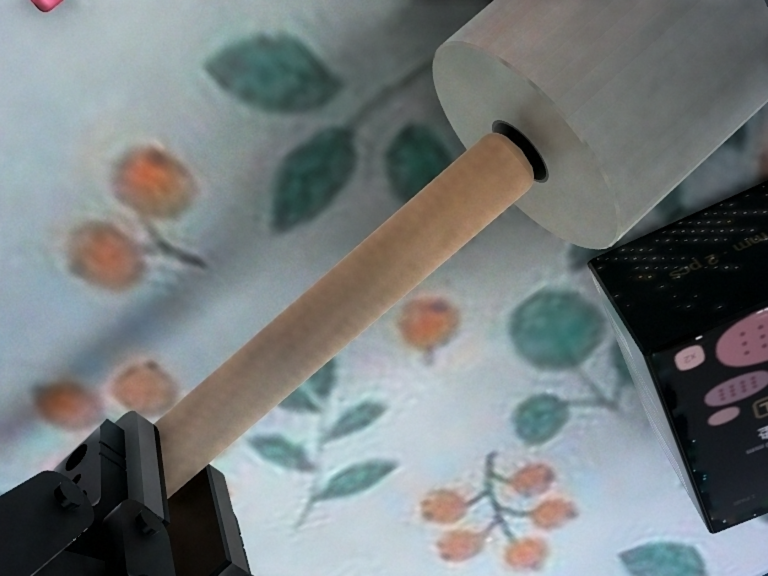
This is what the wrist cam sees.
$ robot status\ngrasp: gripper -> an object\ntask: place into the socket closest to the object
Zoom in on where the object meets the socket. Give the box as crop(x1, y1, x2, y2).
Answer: crop(360, 50, 620, 310)
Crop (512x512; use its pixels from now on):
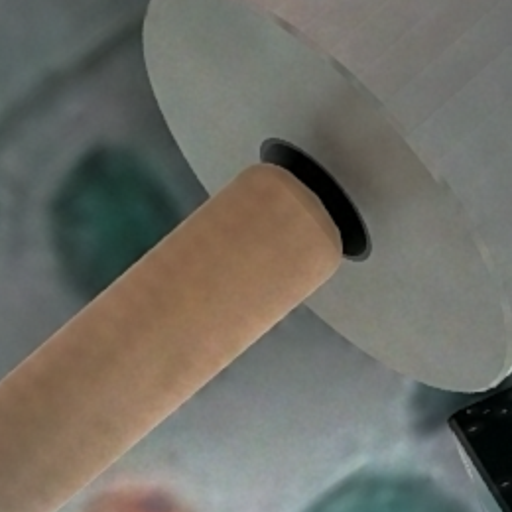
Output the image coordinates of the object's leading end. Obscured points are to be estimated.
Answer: [317, 195]
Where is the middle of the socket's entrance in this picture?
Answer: [314, 200]
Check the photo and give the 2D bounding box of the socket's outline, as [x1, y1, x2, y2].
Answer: [264, 143, 366, 256]
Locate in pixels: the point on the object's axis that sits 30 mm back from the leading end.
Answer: [113, 373]
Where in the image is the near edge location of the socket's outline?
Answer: [335, 182]
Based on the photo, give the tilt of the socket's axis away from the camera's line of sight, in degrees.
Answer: 69°
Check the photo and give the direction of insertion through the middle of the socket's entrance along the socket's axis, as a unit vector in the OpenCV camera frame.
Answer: [0.74, -0.66, 0.14]
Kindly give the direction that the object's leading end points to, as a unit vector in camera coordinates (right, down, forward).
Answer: [0.75, -0.65, -0.12]
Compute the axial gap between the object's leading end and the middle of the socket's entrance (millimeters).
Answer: 3.4 mm
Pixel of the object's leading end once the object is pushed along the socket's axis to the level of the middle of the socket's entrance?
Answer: [339, 176]
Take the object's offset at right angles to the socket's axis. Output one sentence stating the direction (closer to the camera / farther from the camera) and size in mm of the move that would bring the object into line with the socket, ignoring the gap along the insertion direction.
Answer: Move it 10.6 mm farther from the camera.
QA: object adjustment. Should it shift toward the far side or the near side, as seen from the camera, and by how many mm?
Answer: Far side, 10.6 mm
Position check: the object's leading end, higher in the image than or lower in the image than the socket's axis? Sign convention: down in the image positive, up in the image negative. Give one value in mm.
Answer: -0.2
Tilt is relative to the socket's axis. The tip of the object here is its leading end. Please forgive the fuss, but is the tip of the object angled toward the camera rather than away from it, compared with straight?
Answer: Yes
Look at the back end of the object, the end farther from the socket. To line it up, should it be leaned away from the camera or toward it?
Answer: Toward it
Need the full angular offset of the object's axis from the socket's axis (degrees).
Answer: 15°
